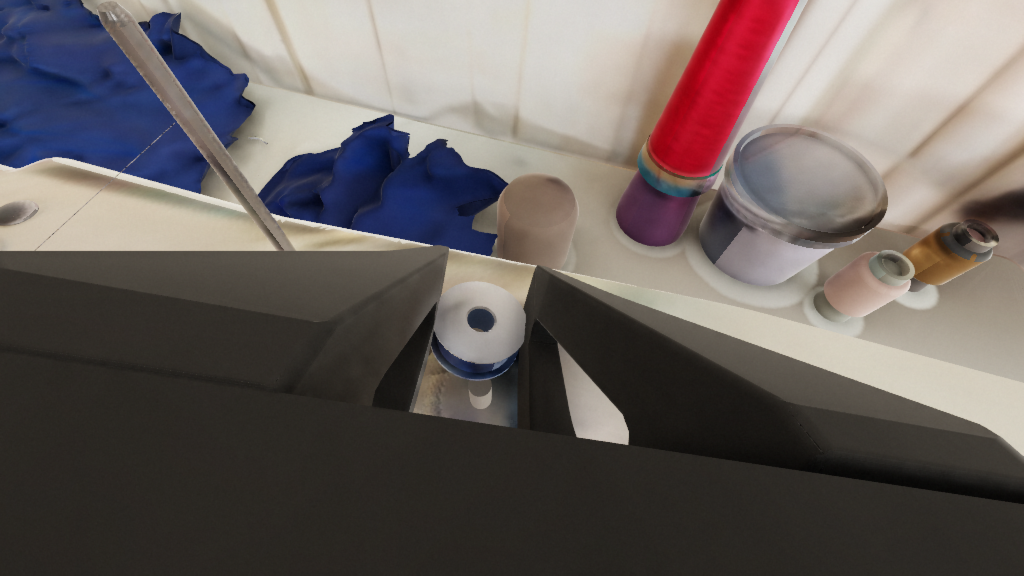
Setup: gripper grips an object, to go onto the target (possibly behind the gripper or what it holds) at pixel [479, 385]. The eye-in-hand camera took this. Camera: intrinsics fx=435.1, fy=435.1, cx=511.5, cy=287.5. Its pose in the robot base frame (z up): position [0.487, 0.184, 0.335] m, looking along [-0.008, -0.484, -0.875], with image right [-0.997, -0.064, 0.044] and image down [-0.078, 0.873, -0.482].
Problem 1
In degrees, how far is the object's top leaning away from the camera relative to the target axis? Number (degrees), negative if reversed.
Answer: 7

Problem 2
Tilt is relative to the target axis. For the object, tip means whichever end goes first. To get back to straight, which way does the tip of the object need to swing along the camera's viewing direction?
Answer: Away from the camera

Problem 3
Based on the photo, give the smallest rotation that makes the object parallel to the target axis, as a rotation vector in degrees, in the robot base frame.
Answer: [-9, 10, 0]

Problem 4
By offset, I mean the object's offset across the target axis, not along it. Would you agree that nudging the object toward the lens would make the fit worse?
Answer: No

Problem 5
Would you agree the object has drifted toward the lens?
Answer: No

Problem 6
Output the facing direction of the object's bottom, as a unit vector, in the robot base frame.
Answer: [0.17, 0.15, -0.98]

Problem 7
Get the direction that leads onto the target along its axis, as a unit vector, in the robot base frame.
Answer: [0.00, 0.00, -1.00]

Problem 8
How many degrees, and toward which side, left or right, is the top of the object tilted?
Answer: 11 degrees, right

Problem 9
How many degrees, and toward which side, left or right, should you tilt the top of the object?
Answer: 11 degrees, left

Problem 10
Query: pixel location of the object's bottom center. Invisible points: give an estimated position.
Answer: (475, 339)

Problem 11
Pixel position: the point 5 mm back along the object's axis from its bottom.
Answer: (478, 328)

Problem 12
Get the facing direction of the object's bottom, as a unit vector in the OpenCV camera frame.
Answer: [-0.22, 0.59, 0.78]

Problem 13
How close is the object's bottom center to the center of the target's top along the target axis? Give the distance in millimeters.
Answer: 5.7 mm

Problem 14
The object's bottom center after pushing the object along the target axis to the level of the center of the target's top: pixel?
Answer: (475, 347)

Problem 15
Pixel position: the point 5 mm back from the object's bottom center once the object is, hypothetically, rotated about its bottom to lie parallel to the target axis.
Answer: (474, 330)
